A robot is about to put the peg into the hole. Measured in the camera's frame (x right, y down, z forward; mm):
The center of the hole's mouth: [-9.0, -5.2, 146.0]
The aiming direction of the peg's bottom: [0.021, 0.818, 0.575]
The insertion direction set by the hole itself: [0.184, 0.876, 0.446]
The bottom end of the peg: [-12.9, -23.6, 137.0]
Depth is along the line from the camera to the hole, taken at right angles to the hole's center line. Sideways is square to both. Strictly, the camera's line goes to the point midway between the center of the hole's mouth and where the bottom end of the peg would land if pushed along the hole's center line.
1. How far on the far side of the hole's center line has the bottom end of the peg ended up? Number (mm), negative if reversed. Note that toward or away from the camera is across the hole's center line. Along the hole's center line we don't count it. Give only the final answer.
+0.3

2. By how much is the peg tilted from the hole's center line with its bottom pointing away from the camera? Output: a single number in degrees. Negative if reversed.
+10

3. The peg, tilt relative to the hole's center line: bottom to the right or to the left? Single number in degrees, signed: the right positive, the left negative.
-8
